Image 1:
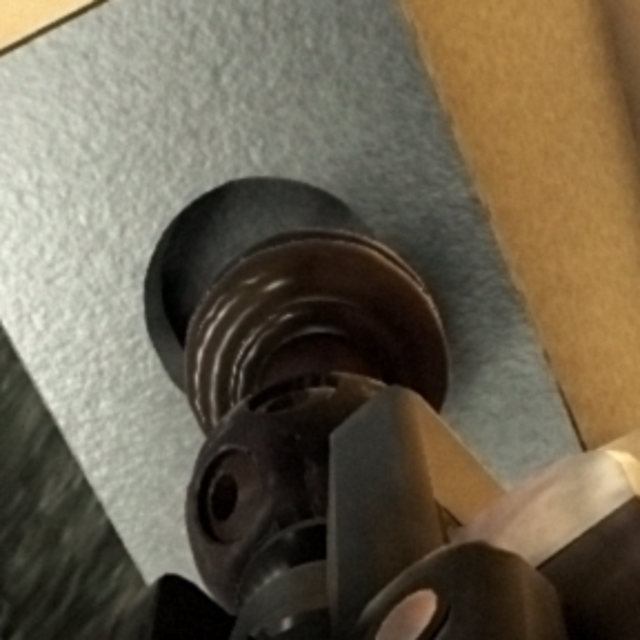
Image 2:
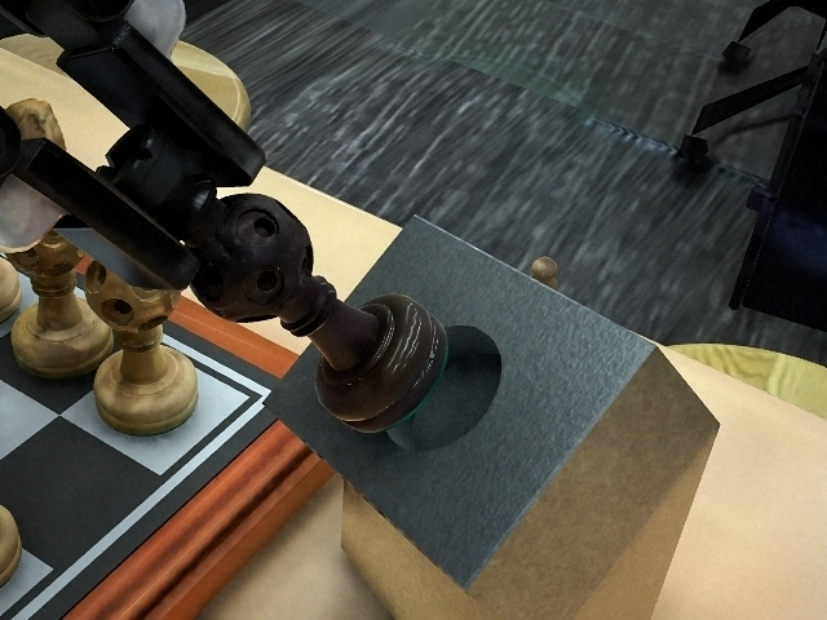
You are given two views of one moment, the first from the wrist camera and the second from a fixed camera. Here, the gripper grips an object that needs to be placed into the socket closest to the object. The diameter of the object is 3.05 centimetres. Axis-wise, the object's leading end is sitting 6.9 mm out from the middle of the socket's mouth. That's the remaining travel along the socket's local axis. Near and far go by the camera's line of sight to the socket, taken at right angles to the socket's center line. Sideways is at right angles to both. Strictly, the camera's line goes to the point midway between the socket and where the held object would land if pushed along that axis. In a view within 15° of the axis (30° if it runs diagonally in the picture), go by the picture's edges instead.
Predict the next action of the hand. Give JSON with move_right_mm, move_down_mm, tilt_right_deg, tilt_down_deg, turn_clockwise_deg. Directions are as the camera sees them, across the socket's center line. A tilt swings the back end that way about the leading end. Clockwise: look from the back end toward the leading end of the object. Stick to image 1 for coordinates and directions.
{"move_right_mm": -5.9, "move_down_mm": -3.7, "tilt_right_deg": -5, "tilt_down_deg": -7, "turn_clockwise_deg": 0}
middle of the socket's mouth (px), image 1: (270, 308)
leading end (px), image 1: (315, 351)
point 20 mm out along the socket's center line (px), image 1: (254, 342)
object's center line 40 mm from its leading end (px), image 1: (326, 491)
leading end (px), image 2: (396, 374)
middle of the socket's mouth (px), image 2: (439, 386)
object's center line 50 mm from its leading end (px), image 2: (232, 245)
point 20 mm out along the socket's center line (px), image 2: (388, 342)
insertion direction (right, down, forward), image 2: [0.54, 0.51, 0.67]
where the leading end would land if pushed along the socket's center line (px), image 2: (413, 388)
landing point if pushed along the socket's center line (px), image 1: (318, 339)
